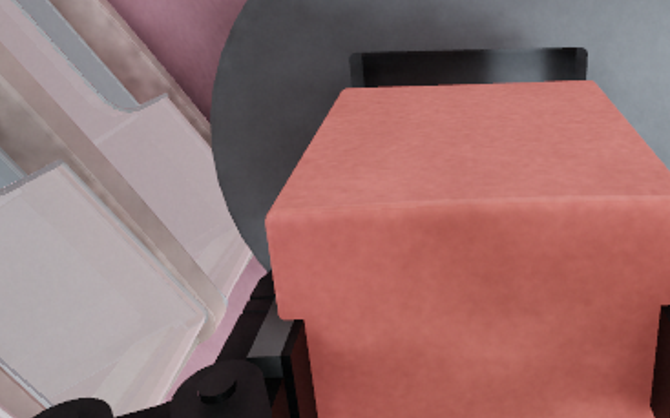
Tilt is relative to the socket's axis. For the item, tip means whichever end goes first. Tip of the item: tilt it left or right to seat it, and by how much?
Right by 1.8°

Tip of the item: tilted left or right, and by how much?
Left by 1.8°
